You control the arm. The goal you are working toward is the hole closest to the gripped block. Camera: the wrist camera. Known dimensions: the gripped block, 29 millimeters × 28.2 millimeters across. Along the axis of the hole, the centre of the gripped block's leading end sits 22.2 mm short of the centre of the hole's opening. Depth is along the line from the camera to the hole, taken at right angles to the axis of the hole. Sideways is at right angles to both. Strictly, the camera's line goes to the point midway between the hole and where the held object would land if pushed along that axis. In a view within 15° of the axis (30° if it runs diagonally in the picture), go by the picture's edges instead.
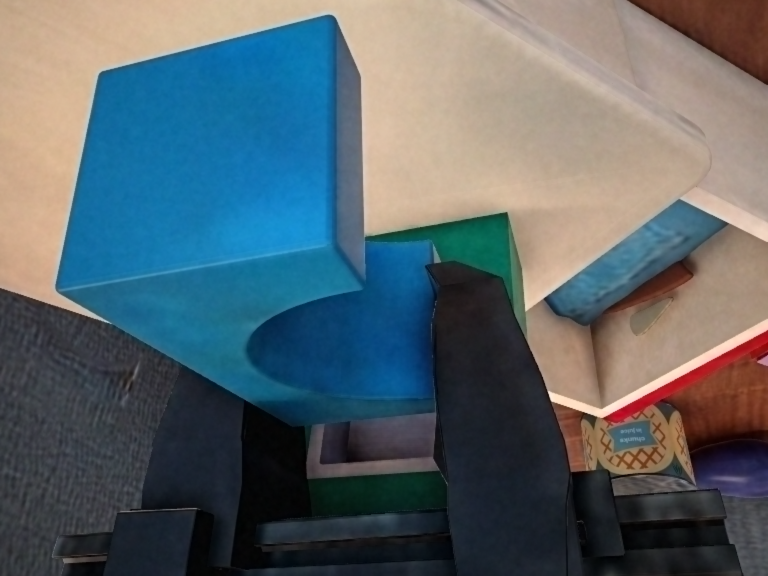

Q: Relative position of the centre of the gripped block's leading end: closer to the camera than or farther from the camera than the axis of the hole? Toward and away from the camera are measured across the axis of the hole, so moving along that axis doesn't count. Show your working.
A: Leading end at x=368, y=342, hole at x=393, y=394
Gap along the axis ≈ 22.2 mm
Pushed straight in, it lands at x=404, y=401
Its miss has a component of 11.6 px closer to the camera
Scale that way ≈ 4.07 px/mm
Offset = 11.6 / 4.07 = 2.9 mm
Final answer: closer

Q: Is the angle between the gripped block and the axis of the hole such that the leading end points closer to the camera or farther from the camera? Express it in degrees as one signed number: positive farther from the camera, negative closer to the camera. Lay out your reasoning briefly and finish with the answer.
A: Leading end at x=368, y=342
50 mm back along its center line: x=241, y=195
If it were straight, that would be at x=235, y=125
The difference has a component of 52.7 px closer to the camera
At about 4.59 px/mm, that's 52.7 / 4.59 = 11.5 mm
Its tail end leans asin(11.5 / 50) = 13° that way, so its leading end points farther from the camera
Final answer: 13

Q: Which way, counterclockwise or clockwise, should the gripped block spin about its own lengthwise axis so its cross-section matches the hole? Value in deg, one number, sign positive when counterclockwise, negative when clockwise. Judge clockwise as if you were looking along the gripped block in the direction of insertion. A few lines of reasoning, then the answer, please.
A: Across its leading end, its midline runs from x=293, y=352 to x=447, y=332
Matched to the hole, that would run from x=293, y=350 to x=447, y=335
So it's rolled about 2° counterclockwise
Final answer: -2

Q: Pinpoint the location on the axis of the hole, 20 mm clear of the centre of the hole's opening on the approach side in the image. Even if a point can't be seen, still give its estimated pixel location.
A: x=360, y=342

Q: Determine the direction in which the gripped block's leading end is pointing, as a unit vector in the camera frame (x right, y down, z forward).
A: [0.27, 0.41, 0.87]
